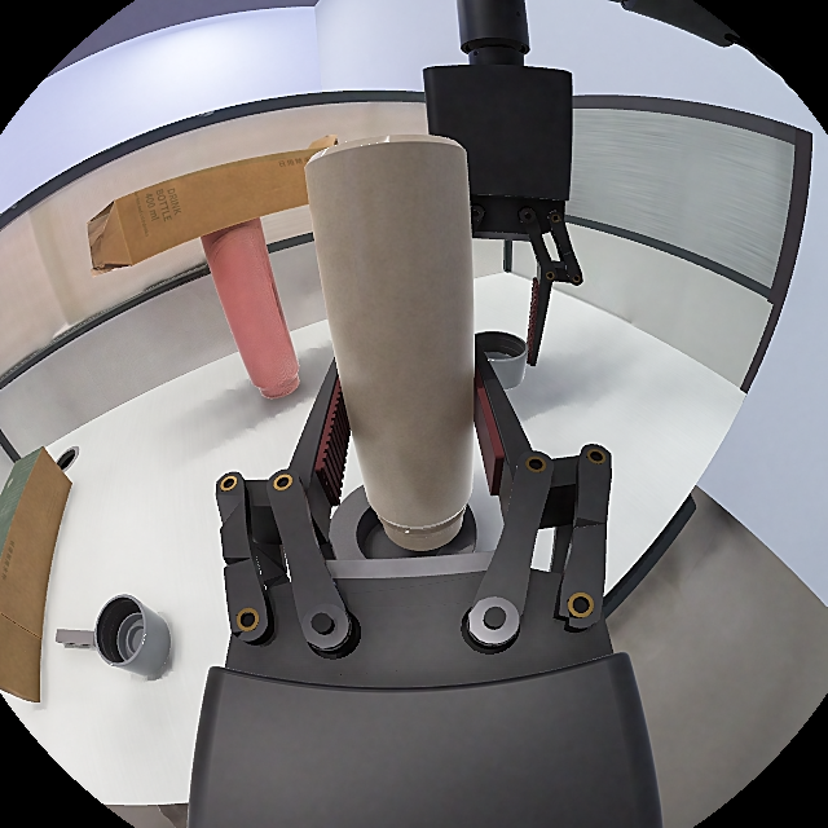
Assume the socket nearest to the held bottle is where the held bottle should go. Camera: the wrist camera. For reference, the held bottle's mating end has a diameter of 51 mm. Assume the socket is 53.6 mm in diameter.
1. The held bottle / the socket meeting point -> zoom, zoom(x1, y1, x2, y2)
zoom(220, 180, 680, 640)
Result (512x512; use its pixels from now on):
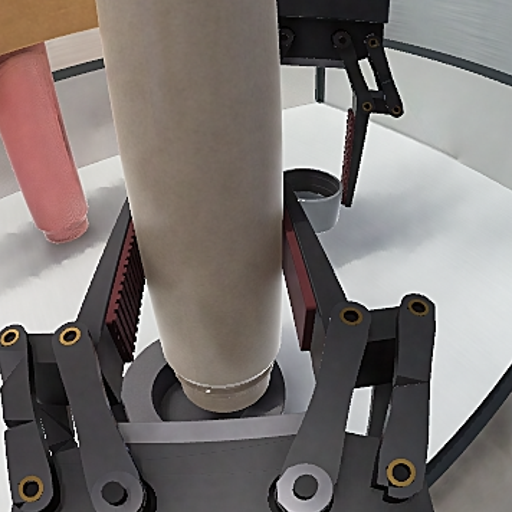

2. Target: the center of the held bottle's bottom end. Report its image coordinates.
[225, 376]

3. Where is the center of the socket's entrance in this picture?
[200, 389]

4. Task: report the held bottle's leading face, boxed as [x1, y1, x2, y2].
[181, 345, 269, 412]

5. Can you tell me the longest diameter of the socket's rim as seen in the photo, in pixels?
100 px

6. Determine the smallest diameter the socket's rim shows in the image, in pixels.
84 px

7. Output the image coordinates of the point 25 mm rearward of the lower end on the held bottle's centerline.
[221, 344]

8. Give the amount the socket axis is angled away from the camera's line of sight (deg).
31.1°

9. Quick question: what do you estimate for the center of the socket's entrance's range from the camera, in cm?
20.8 cm

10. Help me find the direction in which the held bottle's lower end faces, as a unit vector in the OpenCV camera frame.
[0.08, 0.83, 0.54]

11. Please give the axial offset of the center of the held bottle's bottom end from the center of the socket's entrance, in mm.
4.1 mm

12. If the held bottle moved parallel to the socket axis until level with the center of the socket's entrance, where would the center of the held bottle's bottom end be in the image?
[225, 380]

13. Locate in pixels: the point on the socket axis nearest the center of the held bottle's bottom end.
[199, 385]

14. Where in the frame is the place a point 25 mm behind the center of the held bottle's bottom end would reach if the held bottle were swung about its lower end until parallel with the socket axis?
[222, 349]

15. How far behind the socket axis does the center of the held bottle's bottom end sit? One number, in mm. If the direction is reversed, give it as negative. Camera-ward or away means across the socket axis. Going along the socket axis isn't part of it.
3.4

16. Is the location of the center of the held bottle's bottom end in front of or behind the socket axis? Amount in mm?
behind, 3.4 mm

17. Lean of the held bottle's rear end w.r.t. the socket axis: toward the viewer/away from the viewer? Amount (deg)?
away, 7.0°

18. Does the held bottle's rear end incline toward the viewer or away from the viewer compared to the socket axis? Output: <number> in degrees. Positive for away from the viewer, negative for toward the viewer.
7.0

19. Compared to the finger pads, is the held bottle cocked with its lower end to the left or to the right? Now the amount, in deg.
left, 0.4°

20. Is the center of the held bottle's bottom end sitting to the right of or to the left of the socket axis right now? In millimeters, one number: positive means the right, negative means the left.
14.0

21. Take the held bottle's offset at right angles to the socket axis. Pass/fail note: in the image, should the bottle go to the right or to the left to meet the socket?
To the left
